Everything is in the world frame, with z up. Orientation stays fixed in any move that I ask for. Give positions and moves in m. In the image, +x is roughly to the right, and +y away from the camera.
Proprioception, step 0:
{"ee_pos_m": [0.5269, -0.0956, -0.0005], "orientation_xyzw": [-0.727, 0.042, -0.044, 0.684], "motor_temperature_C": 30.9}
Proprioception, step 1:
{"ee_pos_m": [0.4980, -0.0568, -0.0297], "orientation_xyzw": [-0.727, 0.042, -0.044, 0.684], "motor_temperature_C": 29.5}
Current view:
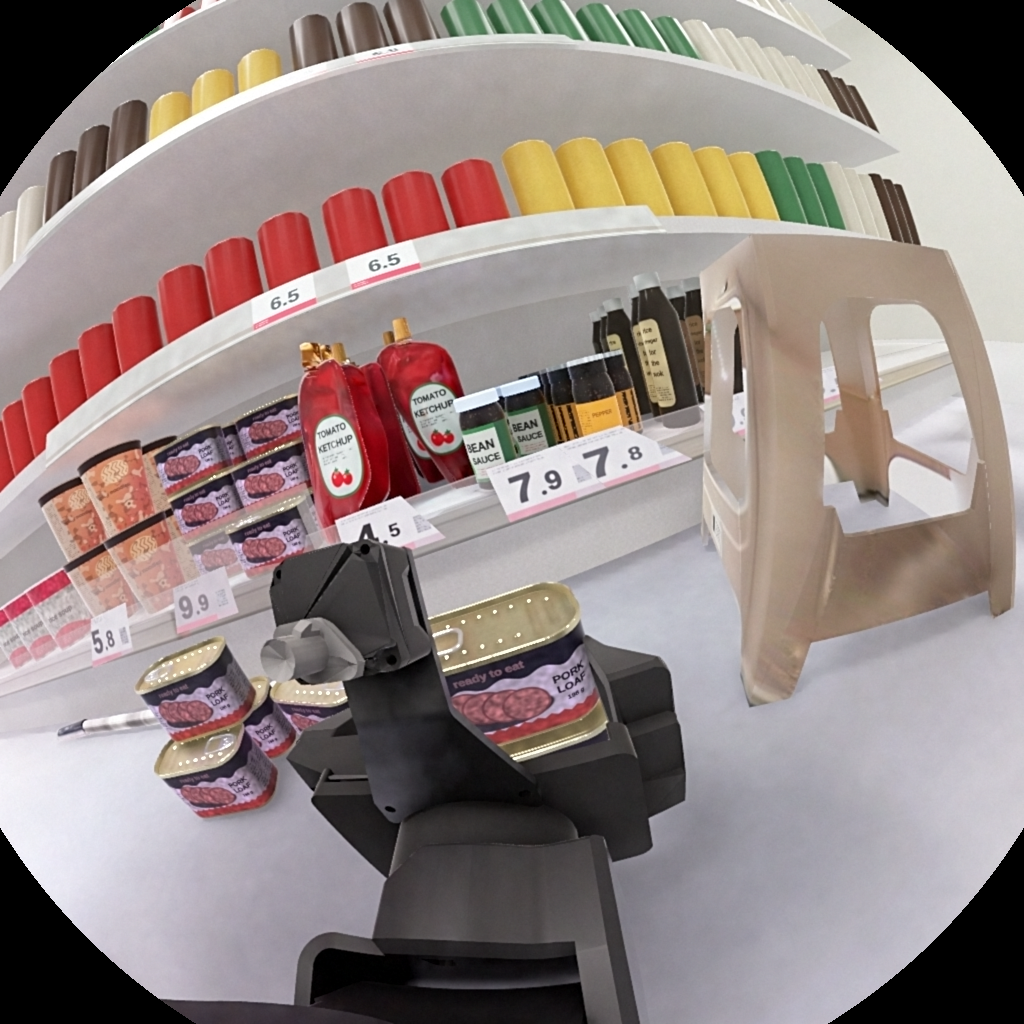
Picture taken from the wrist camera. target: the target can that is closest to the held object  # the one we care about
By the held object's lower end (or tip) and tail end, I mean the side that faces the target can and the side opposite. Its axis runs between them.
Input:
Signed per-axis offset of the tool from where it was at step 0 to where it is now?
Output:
[-0.0289, 0.0388, -0.0292]

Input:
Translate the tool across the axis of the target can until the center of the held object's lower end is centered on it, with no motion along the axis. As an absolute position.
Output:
[0.5013, -0.0626, -0.0297]
